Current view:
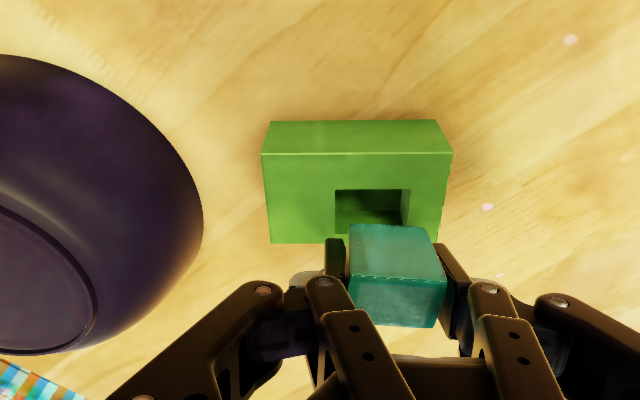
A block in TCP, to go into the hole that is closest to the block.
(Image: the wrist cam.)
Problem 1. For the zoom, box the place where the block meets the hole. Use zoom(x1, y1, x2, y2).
zoom(240, 150, 460, 370)
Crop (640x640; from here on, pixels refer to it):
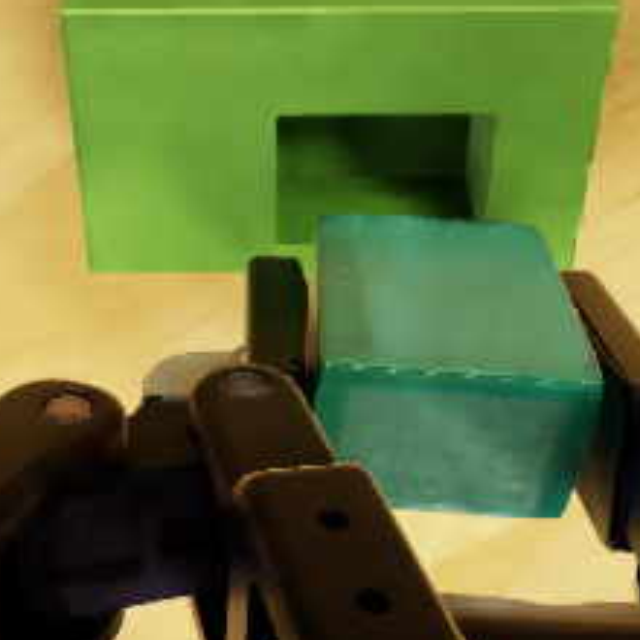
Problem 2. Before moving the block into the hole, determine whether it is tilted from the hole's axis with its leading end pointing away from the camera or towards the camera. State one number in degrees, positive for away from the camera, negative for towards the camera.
4
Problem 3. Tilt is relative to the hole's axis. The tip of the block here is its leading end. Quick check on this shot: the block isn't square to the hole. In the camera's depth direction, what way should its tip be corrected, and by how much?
Toward the camera, 4°
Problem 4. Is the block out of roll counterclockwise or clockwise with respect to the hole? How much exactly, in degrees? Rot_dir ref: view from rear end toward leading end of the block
5 degrees clockwise
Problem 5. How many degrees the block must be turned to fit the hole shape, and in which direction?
5° counterclockwise
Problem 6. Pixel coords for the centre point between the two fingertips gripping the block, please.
[414, 320]
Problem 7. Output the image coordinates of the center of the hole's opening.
[382, 182]
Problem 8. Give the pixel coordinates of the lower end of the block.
[417, 284]
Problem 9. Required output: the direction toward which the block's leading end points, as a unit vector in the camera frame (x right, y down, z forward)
[0.03, -0.50, 0.87]
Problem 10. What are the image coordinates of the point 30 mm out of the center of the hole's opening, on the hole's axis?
[400, 306]
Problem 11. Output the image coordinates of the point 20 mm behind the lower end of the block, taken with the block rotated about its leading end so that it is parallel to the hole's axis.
[434, 384]
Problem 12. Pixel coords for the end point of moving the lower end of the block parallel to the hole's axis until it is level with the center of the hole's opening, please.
[401, 190]
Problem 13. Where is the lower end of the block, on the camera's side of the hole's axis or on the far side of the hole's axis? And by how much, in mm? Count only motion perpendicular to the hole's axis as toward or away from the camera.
2.1 mm to the far side
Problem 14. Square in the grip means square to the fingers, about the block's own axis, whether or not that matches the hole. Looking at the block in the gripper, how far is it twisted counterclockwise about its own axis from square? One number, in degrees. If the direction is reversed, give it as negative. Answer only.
-2
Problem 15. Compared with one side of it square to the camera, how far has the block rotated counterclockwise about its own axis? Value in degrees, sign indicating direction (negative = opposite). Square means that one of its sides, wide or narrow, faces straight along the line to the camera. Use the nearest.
-16
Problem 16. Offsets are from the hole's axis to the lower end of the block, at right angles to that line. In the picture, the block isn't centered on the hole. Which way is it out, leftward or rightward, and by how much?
Rightward, 2.8 mm
